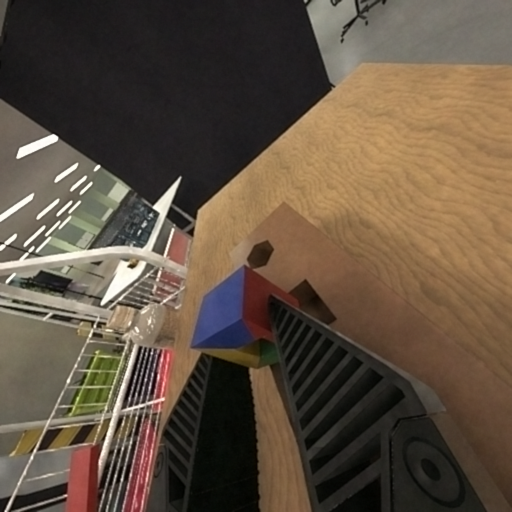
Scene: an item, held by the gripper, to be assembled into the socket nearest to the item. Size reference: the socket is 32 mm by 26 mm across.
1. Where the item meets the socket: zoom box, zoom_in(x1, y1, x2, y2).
zoom_in(180, 230, 410, 460)
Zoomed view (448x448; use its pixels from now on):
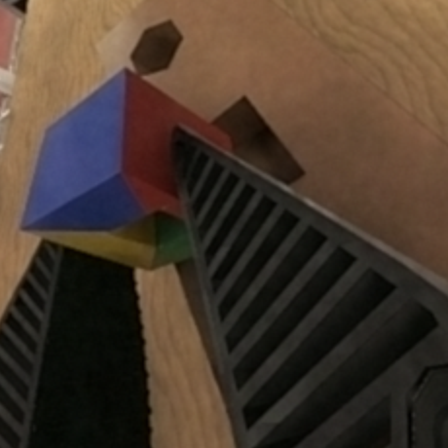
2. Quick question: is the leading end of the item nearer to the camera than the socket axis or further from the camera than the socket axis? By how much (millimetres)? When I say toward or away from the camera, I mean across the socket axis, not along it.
3 mm further
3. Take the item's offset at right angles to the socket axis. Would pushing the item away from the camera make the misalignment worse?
Yes
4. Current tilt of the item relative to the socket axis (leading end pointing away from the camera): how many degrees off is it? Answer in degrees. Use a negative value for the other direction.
-12
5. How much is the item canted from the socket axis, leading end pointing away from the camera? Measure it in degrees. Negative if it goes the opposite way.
-12
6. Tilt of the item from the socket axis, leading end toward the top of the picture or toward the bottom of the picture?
down
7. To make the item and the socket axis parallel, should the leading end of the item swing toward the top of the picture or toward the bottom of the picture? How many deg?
3° up
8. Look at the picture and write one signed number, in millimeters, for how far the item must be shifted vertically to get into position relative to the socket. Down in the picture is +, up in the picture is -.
-11 mm
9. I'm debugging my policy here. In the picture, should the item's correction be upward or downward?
Upward
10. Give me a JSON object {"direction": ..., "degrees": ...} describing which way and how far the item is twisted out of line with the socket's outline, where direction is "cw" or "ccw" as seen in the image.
{"direction": "cw", "degrees": 15}
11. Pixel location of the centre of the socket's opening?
[223, 166]
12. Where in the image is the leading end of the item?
[190, 202]
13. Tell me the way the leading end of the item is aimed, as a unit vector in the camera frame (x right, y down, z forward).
[0.71, 0.53, 0.46]
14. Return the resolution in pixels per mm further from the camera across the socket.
3.5
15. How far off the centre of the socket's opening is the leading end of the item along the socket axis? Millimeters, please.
5 mm
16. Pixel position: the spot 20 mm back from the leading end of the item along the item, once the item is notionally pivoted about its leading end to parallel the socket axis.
[140, 185]
